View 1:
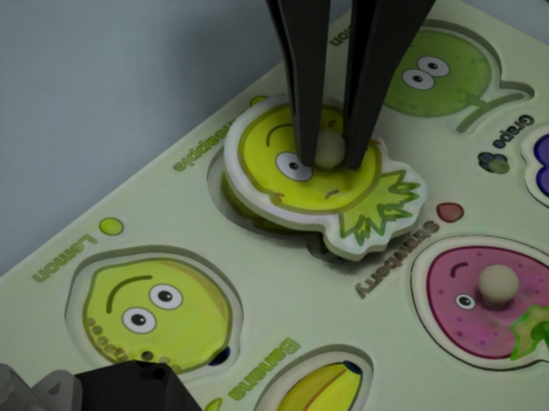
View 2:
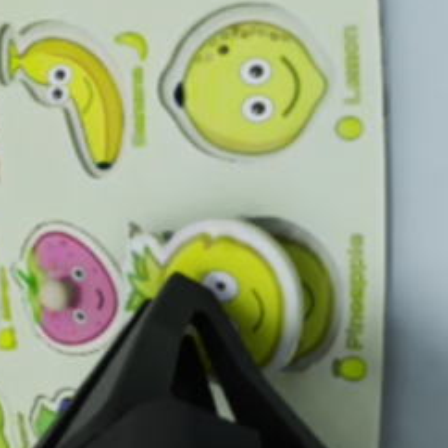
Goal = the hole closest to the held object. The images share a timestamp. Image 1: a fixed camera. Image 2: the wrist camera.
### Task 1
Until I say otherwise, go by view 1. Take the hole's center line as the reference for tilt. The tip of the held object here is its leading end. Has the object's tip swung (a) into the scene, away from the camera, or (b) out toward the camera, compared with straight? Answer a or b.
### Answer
a
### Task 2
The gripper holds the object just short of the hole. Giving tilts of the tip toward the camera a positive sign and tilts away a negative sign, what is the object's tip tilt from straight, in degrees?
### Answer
-6°
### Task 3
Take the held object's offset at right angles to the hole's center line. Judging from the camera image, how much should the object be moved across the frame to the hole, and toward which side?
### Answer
5 mm toward the left
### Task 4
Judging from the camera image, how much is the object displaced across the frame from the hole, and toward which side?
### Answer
5 mm toward the right
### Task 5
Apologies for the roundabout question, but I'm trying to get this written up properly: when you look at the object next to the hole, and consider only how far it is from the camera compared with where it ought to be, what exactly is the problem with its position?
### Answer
It's too close to the camera
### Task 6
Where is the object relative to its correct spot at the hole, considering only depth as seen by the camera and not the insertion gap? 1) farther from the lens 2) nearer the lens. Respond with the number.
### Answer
2
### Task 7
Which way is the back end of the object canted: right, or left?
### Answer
It's canted right.
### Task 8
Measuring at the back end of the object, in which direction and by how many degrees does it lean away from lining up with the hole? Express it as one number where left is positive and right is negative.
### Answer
-6°
